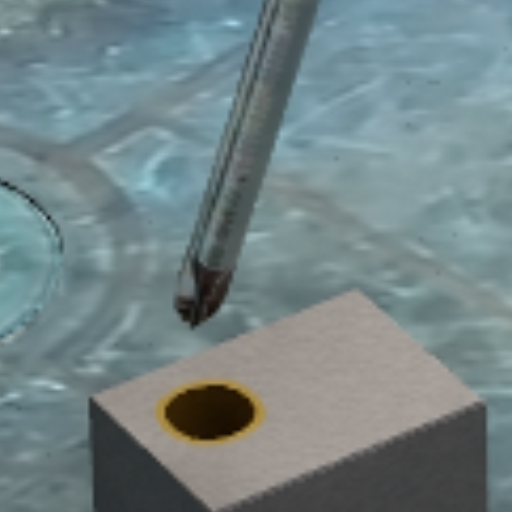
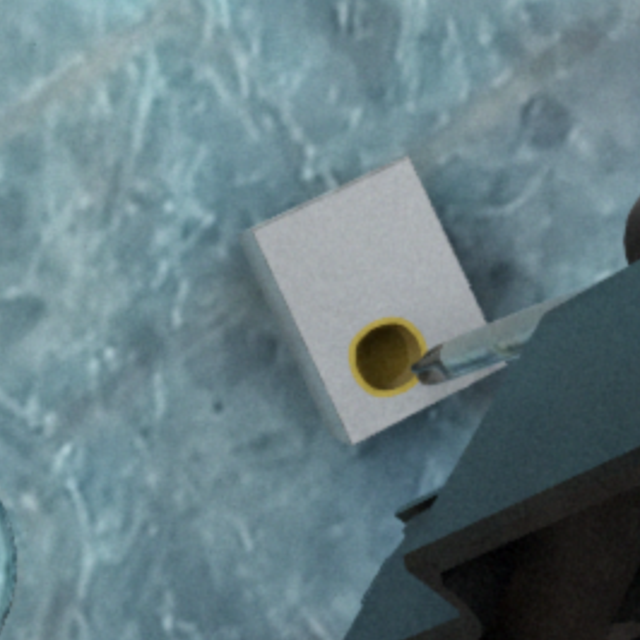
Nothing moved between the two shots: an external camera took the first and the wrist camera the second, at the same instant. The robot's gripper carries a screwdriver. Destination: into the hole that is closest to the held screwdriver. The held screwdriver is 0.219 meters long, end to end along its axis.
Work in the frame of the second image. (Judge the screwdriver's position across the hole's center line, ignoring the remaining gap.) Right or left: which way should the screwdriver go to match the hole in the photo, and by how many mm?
Left, 2 mm

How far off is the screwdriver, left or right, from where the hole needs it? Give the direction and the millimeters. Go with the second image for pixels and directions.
2 mm right

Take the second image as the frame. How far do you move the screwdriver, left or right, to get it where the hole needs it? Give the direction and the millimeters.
2 mm left

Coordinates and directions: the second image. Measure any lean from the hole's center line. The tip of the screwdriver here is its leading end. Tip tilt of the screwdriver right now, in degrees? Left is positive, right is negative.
+17°

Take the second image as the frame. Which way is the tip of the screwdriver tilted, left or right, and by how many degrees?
Left, 17 degrees

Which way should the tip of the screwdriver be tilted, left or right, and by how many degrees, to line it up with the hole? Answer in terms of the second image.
Right, 17 degrees

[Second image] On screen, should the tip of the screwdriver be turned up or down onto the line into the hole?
up

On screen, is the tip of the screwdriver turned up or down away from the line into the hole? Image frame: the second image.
down

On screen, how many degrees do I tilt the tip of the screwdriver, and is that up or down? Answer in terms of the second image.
11°, up

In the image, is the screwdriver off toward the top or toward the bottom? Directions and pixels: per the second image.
Bottom

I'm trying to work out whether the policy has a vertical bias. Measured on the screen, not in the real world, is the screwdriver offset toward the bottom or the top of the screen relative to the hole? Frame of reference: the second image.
Bottom
